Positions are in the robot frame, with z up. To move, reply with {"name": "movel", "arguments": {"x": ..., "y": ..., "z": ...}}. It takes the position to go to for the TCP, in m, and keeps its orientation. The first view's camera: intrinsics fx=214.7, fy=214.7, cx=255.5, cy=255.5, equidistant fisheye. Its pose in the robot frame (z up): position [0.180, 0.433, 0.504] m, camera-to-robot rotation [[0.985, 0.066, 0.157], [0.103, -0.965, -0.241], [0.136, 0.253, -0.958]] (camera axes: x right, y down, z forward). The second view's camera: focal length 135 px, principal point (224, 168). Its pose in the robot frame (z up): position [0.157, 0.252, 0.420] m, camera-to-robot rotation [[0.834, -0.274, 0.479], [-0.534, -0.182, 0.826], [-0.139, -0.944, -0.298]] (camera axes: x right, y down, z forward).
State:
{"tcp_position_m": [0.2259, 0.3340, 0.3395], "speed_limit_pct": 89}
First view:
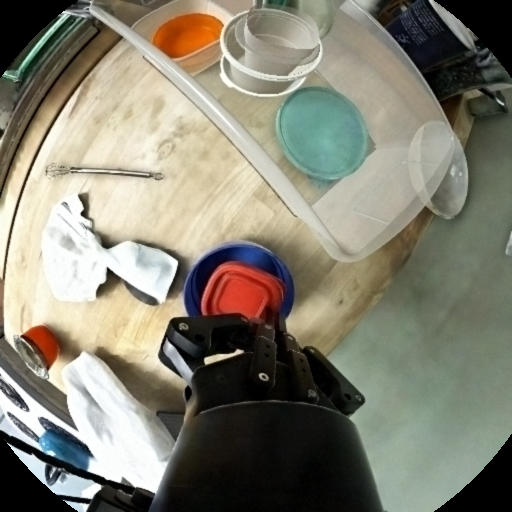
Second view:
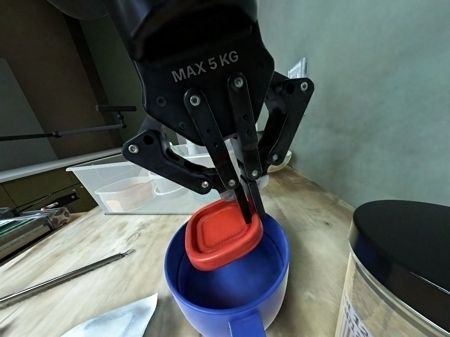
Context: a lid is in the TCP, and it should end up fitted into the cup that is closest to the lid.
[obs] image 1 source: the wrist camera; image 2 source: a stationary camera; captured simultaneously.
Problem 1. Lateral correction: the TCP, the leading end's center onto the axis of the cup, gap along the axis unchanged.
{"name": "movel", "arguments": {"x": 0.2232, "y": 0.3295, "z": 0.3395}}
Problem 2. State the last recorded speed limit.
89%
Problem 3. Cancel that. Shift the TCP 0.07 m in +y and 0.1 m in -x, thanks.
{"name": "movel", "arguments": {"x": 0.1259, "y": 0.4040, "z": 0.3395}}
